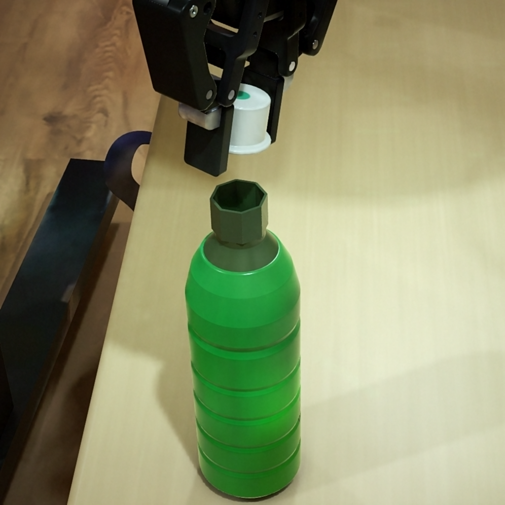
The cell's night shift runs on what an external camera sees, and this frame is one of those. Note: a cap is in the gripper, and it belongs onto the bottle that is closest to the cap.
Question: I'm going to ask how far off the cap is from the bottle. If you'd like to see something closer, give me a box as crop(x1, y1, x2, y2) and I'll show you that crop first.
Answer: crop(150, 70, 330, 250)
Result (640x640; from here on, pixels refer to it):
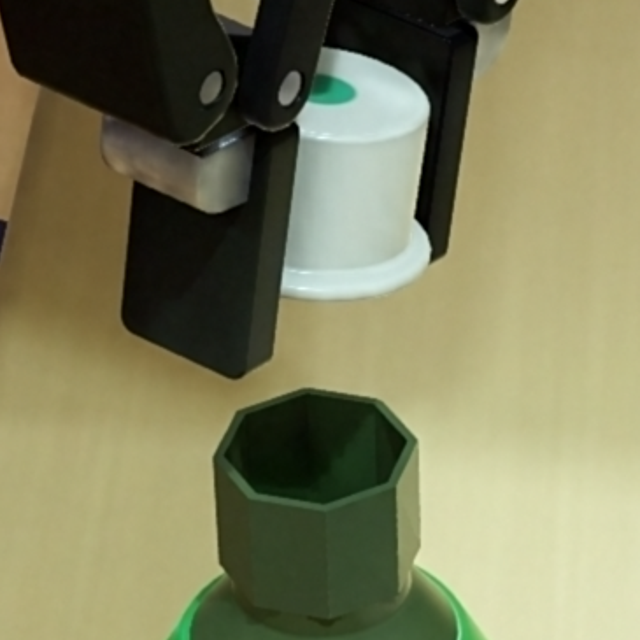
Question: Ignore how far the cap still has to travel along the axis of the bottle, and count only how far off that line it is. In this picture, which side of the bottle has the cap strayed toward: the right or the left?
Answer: It has strayed toward the left.
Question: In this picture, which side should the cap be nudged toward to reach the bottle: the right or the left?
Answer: It should be nudged toward the right.
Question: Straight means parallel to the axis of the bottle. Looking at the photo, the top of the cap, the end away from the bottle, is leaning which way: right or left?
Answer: right
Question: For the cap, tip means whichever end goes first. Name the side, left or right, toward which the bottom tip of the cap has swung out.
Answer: left
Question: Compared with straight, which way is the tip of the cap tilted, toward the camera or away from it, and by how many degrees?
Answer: Toward the camera, 8.4°
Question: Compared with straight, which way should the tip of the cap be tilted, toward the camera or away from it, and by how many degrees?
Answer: Away from the camera, 8.4°
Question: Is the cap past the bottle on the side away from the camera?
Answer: Yes
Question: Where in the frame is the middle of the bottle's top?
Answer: (315, 448)
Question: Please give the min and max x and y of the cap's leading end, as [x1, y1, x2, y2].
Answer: [169, 186, 427, 304]
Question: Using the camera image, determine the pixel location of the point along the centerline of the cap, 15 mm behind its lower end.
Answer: (312, 145)
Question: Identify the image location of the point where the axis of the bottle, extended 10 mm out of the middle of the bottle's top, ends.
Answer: (313, 391)
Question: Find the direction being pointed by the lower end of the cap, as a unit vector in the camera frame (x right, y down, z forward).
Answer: [-0.13, 0.85, 0.51]
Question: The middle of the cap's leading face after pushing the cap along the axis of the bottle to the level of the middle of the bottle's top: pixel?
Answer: (306, 439)
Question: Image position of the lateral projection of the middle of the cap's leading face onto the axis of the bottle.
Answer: (307, 252)
